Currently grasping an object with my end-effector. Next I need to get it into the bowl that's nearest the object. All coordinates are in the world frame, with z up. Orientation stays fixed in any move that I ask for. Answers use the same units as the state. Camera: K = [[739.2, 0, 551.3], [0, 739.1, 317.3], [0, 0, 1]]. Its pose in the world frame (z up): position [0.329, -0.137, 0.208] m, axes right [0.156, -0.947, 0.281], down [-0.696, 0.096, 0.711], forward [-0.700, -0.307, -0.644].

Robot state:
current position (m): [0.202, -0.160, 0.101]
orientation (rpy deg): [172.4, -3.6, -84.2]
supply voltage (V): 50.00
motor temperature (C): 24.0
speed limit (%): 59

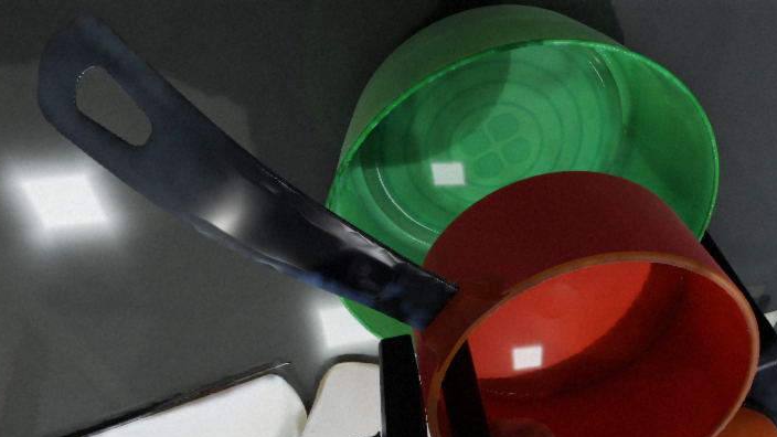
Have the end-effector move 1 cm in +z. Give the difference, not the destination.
[0.000, 0.000, 0.010]
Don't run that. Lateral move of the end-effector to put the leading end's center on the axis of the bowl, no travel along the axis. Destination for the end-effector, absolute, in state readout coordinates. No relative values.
[0.190, -0.168, 0.101]
